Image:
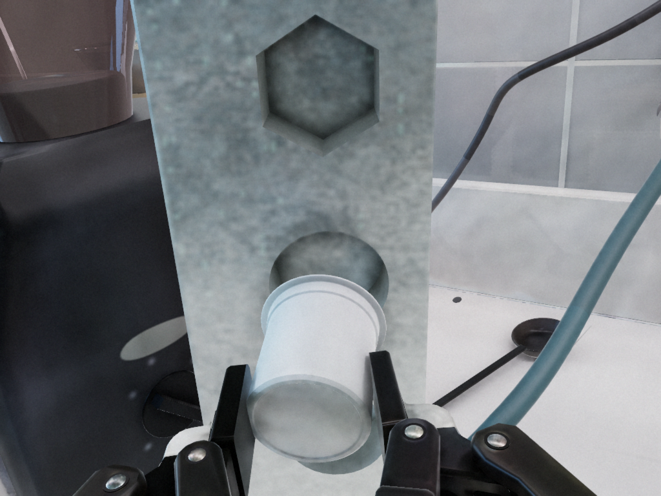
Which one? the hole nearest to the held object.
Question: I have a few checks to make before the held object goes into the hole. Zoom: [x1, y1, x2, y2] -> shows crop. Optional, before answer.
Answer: [160, 196, 460, 496]
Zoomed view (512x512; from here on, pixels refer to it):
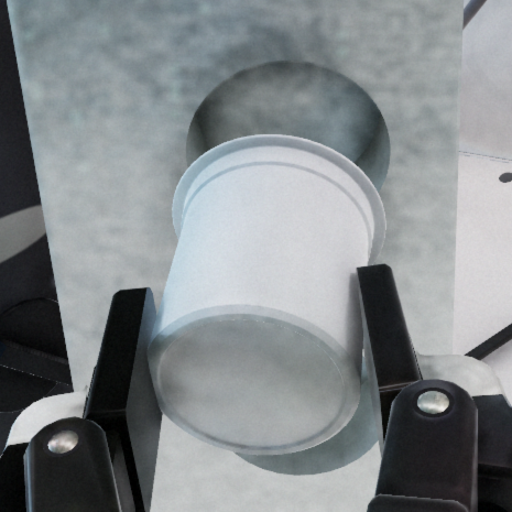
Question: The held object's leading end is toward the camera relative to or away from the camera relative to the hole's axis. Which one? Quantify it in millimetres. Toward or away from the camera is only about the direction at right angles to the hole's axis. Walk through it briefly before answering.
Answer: Leading end at (278, 218), hole at (288, 154)
Gap along the axis ≈ 17.2 mm
Pushed straight in, it lands at (279, 179)
Its miss has a component of 24.4 px away from the camera
Scale that way ≈ 3.83 px/mm
Offset = 24.4 / 3.83 = 6.4 mm
Answer: away, 6.4 mm
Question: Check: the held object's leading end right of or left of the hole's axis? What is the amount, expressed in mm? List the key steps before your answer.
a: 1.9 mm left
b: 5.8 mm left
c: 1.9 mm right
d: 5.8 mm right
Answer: Leading end at (278, 218), hole at (288, 154)
Gap along the axis ≈ 17.2 mm
Pushed straight in, it lands at (279, 179)
Its miss has a component of 8.3 px left
Scale that way ≈ 4.37 px/mm
Offset = 8.3 / 4.37 = 1.9 mm
Answer: a
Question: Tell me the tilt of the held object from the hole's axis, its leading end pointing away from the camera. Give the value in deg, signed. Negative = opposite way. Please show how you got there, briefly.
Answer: If it were straight, the held object would be seen about 32° from end-on
It's seen about 40° from end-on
Its back end leans 40 - 32 = 8° away from the camera, so its leading end points toward the camera
Answer: -8
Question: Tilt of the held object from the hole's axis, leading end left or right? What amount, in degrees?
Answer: right, 6°
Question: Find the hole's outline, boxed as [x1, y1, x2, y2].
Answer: [186, 60, 390, 240]
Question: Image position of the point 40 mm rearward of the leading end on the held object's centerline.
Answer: (255, 362)
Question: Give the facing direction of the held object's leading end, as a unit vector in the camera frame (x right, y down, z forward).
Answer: [0.10, -0.53, 0.84]
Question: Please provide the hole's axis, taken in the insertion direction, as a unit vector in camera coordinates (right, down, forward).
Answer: [0.00, -0.41, 0.91]
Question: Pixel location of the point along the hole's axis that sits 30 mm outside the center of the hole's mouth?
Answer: (288, 226)
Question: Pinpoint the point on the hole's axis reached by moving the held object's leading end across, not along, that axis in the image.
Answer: (288, 193)
